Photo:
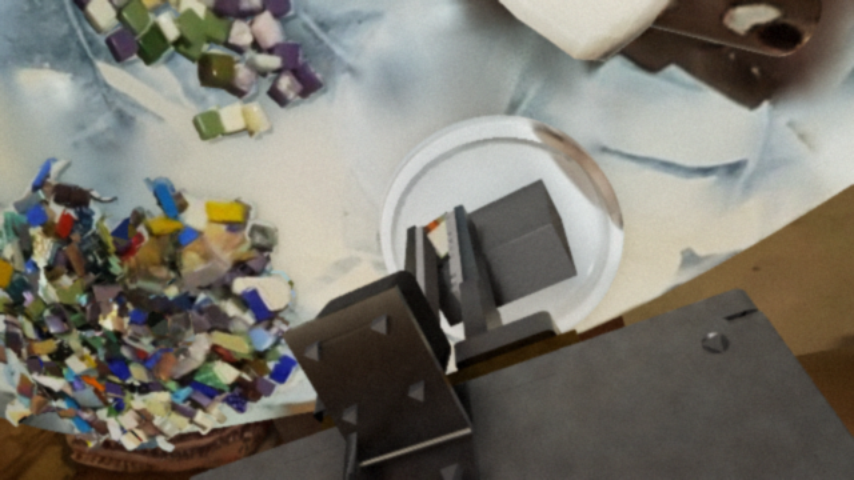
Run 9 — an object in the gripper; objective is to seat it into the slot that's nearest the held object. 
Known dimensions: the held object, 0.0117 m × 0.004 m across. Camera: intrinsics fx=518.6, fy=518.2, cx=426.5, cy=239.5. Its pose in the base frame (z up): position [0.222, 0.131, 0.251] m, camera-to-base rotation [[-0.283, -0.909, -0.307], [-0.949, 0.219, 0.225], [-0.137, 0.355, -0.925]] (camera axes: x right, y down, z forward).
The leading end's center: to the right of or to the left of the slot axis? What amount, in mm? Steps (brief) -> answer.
Leading end at (451, 248), slot at (450, 261)
Gap along the axis ≈ 4.0 mm
Pushed straight in, it lands at (456, 256)
Its miss has a component of 7.6 px right
Scale that way ≈ 2.5 px/mm
Offset = 7.6 / 2.5 = 3.0 mm
So: Right, 3.0 mm

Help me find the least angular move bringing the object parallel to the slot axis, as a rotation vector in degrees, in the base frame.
[-4, 16, 4]

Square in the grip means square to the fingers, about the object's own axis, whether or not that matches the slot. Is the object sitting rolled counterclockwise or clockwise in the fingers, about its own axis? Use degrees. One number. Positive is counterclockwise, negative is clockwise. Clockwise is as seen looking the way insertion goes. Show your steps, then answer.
Across its leading end, its midline runs from (439, 256) to (463, 240)
Square in the fingers, that would run from (438, 253) to (465, 243)
So it's rolled about 22° counterclockwise
So: +22

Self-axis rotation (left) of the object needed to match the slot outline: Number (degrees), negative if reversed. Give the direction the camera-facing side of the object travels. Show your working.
Across its leading end, its midline runs from (439, 256) to (463, 240)
Matched to the slot, that would run from (438, 253) to (465, 243)
So it's rolled about 23° right
So: +23

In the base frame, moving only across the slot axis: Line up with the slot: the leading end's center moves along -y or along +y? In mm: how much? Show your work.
Move right ≈ -3.0 mm, along [0.21, -0.94, -0.27]
Move to the far side ≈ -2.3 mm, along [-0.06, 0.26, -0.96]
y: -3.0 × -0.94 + -2.3 × 0.26 = 2.2 mm
So: +y, 2.2 mm

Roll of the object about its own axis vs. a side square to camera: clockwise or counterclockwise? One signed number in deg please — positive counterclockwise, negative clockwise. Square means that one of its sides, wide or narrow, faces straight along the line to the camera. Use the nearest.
+7

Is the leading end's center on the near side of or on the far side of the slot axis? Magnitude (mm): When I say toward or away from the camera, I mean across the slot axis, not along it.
Far side, 2.3 mm

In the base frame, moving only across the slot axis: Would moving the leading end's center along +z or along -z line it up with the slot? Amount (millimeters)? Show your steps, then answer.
Move right ≈ -3.0 mm, along [0.21, -0.94, -0.27]
Move to the far side ≈ -2.3 mm, along [-0.06, 0.26, -0.96]
z: -3.0 × -0.27 + -2.3 × -0.96 = 3.0 mm
So: +z, 3.0 mm

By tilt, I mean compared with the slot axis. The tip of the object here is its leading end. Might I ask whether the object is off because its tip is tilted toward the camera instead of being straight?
No

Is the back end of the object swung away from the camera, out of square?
No

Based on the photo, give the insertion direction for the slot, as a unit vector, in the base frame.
[-0.98, -0.22, 0.00]

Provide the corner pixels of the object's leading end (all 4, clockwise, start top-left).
(437, 254), (461, 238), (465, 242), (441, 258)

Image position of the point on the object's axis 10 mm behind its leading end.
(440, 229)

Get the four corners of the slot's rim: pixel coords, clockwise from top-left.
(437, 265), (464, 253), (463, 258), (436, 270)

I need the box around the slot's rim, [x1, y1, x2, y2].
[436, 253, 464, 270]

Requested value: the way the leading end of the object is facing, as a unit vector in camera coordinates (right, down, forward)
[0.44, 0.73, 0.52]

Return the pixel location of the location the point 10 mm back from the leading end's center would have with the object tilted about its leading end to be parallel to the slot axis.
(439, 227)

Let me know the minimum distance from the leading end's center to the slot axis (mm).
3.8 mm
